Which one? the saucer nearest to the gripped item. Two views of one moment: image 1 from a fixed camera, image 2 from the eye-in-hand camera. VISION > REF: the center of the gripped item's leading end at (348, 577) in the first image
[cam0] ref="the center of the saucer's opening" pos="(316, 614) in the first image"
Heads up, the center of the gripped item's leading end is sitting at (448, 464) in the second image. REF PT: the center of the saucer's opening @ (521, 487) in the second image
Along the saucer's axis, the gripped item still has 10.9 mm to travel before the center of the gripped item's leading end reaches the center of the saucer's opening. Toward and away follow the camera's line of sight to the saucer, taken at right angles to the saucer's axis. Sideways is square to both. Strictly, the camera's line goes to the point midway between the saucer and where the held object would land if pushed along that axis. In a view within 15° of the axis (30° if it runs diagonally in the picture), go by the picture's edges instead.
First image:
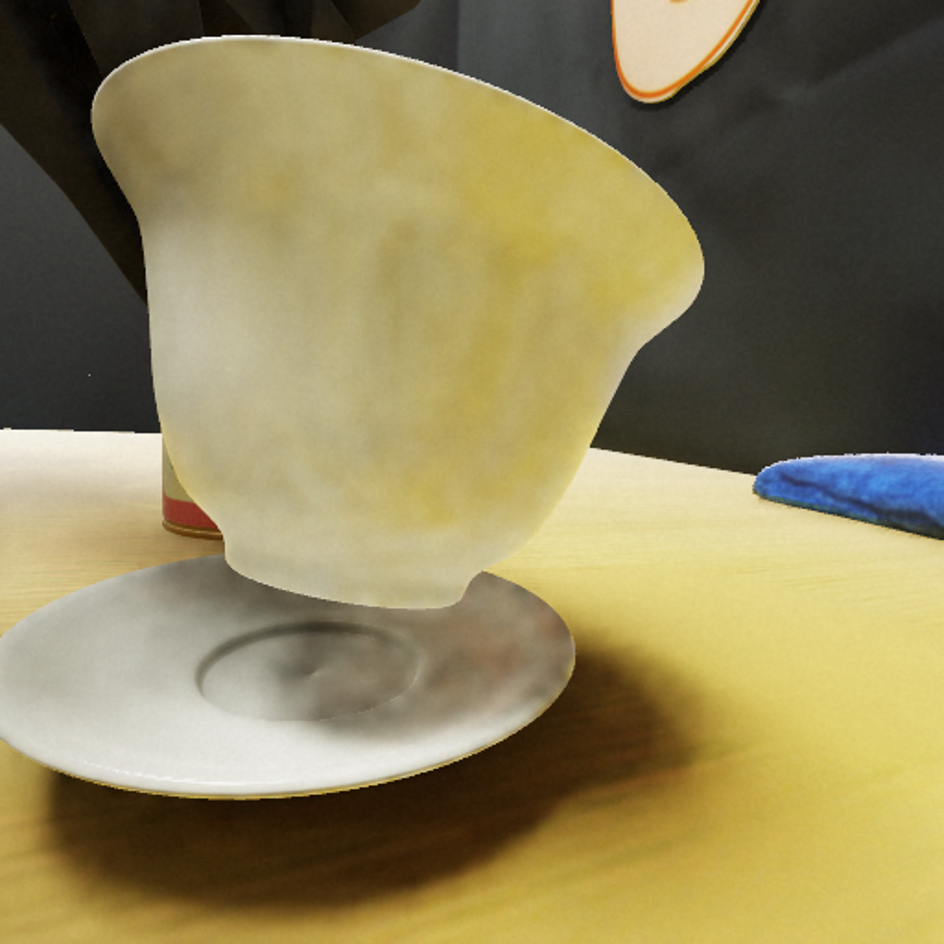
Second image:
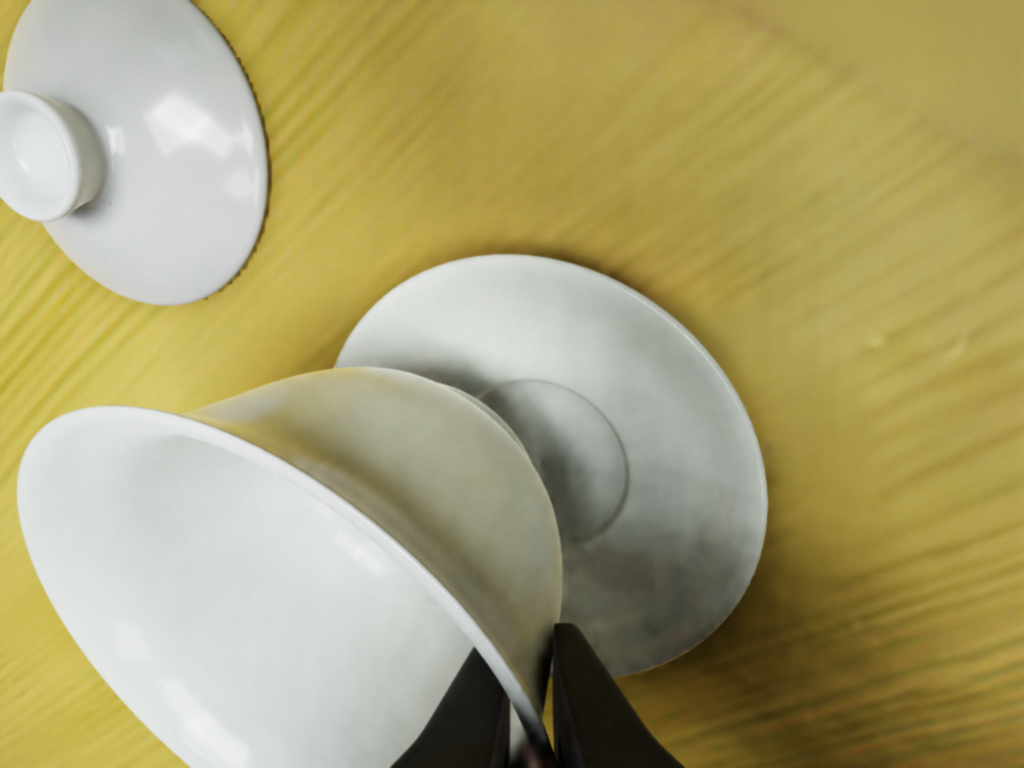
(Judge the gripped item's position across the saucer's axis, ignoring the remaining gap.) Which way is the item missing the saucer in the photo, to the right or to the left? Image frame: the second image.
It's missing it to the left.
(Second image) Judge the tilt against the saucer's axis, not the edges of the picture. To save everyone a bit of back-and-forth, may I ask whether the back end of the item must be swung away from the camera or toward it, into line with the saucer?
Toward
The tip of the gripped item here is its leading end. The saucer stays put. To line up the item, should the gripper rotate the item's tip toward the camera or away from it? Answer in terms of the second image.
Rotate the tip 12° away from the camera.
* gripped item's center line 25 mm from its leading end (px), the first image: (380, 422)
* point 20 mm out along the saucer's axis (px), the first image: (320, 504)
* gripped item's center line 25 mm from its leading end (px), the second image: (373, 553)
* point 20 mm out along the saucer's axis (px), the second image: (482, 539)
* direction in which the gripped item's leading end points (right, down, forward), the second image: [0.42, -0.50, 0.76]
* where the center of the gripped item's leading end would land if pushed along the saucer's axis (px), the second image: (471, 440)
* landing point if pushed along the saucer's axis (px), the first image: (345, 643)
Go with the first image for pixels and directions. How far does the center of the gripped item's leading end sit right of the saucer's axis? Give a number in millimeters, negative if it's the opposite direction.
4.9
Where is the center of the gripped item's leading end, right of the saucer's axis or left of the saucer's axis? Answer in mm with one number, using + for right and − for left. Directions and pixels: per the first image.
4.9
